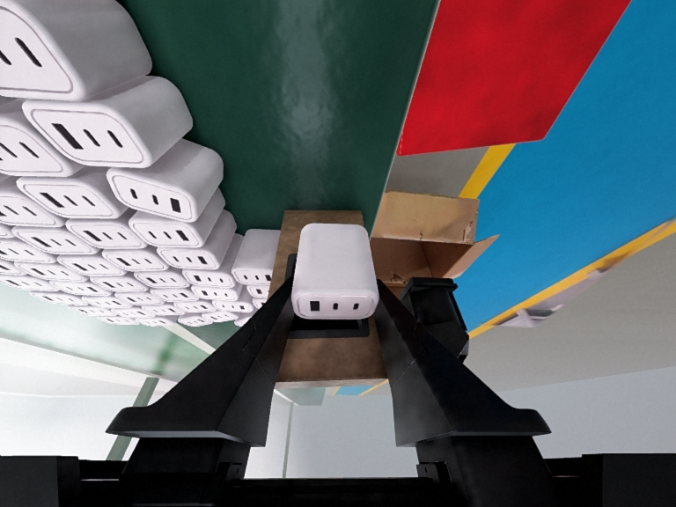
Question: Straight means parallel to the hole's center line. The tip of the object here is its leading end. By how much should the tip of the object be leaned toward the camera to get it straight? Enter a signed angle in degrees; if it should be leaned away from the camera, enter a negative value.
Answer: -4°
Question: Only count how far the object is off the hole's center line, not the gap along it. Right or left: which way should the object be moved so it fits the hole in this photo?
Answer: left
